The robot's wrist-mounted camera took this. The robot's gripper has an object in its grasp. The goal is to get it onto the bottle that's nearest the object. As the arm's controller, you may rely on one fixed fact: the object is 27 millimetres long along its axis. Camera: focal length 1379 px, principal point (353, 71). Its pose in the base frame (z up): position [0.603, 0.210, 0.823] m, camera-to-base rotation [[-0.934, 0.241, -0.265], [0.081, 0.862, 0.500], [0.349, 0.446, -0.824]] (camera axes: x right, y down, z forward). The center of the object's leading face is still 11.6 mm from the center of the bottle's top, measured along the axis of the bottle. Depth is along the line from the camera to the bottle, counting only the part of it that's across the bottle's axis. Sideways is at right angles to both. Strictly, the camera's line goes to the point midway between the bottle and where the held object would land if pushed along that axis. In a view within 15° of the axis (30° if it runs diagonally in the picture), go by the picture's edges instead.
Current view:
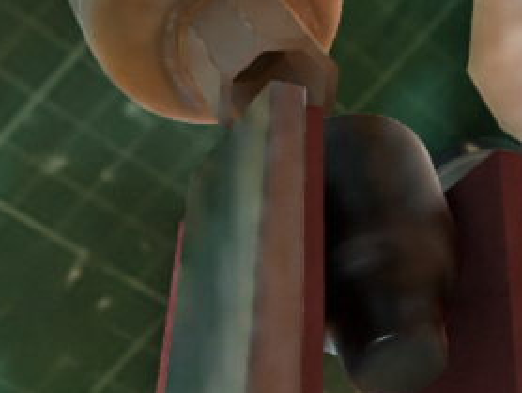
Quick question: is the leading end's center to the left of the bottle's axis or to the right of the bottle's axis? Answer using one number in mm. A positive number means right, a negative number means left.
0.6
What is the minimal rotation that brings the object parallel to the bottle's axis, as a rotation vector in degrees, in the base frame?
[7, -9, 0]
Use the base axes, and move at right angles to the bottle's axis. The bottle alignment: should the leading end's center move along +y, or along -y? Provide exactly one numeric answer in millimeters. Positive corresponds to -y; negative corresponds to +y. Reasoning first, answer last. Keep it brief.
Move right ≈ -0.6 mm, along [-0.92, -0.38, 0.00]
Move to the far side ≈ -6.4 mm, along [-0.38, 0.92, 0.00]
y: -0.6 × -0.38 + -6.4 × 0.92 = -5.7 mm
Answer: 5.7
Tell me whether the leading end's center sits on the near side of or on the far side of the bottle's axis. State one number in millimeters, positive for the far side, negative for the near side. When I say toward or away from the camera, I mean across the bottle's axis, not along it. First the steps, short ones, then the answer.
Leading end at (343, 181), bottle at (278, 94)
Gap along the axis ≈ 11.6 mm
Pushed straight on, it lands at (308, 130)
Its miss has a component of 46.1 px to the far side
Scale that way ≈ 7.23 px/mm
Offset = 46.1 / 7.23 = 6.4 mm
Answer: 6.4
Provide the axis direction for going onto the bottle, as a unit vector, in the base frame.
[0.00, 0.00, -1.00]
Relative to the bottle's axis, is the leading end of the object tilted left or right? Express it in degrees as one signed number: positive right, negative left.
12
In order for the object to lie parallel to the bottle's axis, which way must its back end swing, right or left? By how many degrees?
12° right
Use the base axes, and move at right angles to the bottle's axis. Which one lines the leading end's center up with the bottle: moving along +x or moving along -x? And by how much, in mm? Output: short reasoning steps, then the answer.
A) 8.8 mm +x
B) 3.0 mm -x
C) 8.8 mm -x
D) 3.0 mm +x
Move right ≈ -0.6 mm, along [-0.92, -0.38, 0.00]
Move to the far side ≈ -6.4 mm, along [-0.38, 0.92, 0.00]
x: -0.6 × -0.92 + -6.4 × -0.38 = 3.0 mm
Answer: D
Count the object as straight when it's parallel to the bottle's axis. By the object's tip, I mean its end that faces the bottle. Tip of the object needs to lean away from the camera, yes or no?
Yes
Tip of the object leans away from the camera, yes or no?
No
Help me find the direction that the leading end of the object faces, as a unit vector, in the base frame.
[-0.16, -0.13, -0.98]
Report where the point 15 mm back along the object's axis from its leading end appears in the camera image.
(372, 278)
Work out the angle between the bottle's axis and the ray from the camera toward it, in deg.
33
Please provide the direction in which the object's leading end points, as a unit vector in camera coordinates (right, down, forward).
[-0.20, -0.58, 0.79]
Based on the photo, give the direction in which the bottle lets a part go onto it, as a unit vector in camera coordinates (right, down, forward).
[-0.35, -0.45, 0.82]
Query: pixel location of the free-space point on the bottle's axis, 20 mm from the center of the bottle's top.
(339, 186)
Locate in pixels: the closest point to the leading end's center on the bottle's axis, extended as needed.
(311, 145)
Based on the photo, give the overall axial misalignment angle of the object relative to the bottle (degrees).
12
